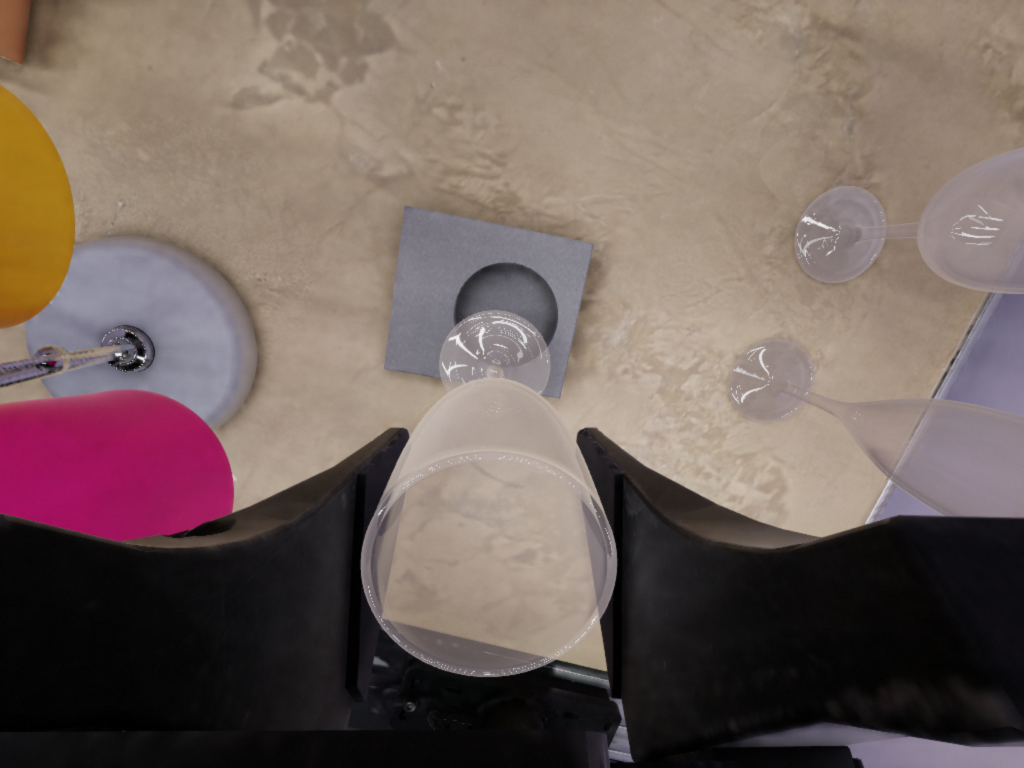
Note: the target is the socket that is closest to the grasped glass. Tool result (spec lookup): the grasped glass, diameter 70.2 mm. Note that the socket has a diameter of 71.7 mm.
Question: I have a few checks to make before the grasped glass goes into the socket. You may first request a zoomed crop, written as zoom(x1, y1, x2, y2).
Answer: zoom(250, 210, 730, 690)
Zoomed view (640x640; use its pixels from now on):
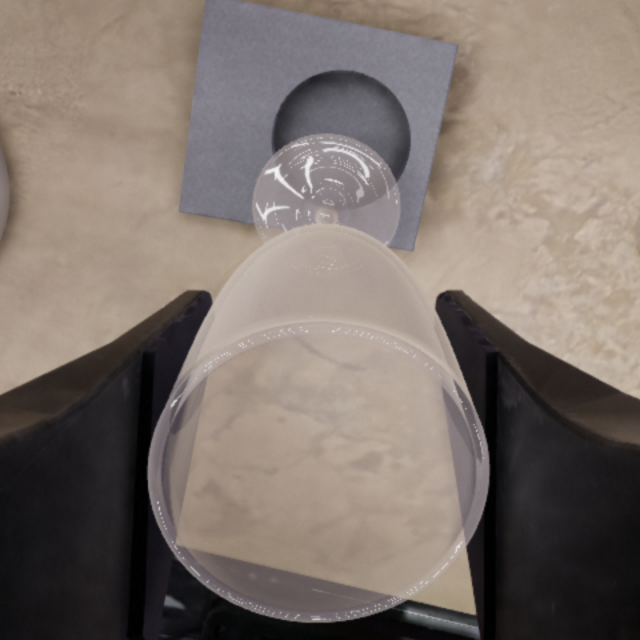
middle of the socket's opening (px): (341, 141)
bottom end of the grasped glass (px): (326, 207)
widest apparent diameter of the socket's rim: 140 px
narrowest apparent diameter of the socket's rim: 139 px
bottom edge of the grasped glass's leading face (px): (327, 277)
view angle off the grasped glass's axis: 12°
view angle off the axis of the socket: 7°
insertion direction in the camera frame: [-0.05, -0.25, 0.97]
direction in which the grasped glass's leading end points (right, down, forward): [-0.02, -0.24, 0.97]
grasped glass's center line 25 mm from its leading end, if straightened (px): (327, 219)
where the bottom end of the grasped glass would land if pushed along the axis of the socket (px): (325, 195)

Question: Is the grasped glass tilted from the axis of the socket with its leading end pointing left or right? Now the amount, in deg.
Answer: 2° right

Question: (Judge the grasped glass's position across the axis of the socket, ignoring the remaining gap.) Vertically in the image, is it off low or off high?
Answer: Low

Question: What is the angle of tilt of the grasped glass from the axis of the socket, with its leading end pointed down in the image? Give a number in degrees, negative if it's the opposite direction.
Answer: 0

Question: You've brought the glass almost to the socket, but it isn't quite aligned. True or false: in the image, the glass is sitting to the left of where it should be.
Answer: True
